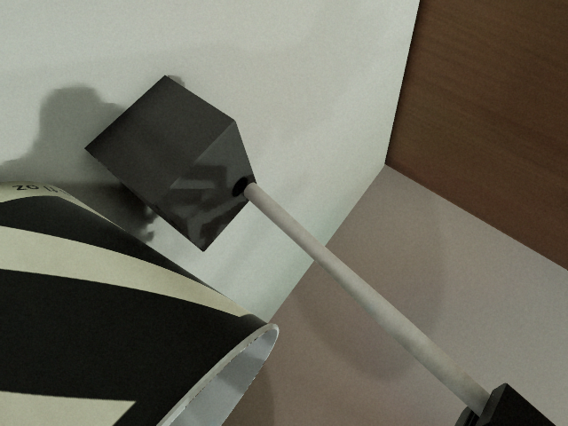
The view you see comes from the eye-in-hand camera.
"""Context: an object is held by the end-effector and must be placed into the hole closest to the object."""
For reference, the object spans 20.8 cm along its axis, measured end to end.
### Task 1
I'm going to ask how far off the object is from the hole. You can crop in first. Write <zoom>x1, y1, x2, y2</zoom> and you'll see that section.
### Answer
<zoom>200, 150, 300, 250</zoom>
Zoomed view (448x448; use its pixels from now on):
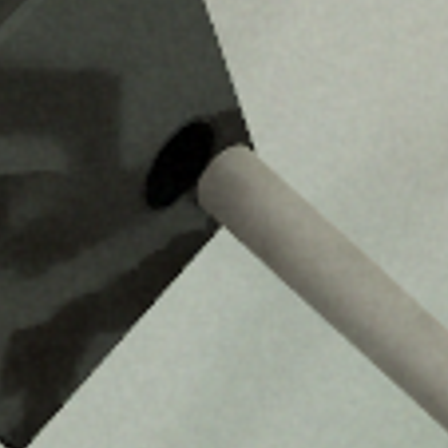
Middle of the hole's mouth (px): (178, 165)
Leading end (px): (224, 176)
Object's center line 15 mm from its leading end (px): (322, 266)
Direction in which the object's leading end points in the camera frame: [-0.67, -0.61, 0.42]
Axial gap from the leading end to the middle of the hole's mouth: 5 mm
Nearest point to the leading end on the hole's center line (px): (215, 191)
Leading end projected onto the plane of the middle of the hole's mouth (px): (188, 150)

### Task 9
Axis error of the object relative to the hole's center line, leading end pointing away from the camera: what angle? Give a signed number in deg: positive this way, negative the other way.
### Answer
7

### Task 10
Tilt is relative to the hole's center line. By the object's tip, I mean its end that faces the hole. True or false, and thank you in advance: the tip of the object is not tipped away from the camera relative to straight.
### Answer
False

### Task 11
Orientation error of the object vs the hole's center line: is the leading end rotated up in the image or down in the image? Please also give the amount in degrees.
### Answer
6° up
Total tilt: 10°
